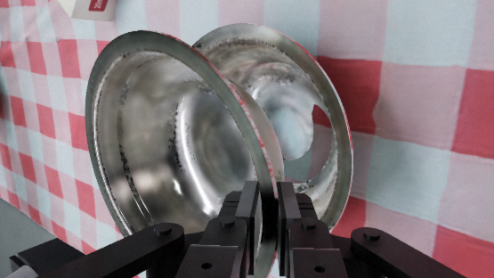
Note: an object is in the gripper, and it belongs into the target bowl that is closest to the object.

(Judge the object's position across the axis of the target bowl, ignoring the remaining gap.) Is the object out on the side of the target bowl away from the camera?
Yes

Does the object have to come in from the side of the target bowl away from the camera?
Yes

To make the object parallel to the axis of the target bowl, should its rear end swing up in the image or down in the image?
Up

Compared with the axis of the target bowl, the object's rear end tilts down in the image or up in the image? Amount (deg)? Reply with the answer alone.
3° down

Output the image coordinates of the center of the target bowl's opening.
(243, 146)

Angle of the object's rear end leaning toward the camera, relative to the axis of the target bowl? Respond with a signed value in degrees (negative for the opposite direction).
-2

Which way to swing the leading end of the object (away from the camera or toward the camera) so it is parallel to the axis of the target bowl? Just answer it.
Away

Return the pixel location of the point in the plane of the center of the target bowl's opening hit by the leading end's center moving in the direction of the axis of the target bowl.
(236, 149)

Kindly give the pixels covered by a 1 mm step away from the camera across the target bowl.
1.3

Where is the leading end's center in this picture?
(227, 152)

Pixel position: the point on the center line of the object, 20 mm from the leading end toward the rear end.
(201, 163)

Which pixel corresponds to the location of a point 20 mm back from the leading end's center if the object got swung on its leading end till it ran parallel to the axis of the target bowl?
(200, 161)

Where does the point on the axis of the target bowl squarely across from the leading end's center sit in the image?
(234, 149)
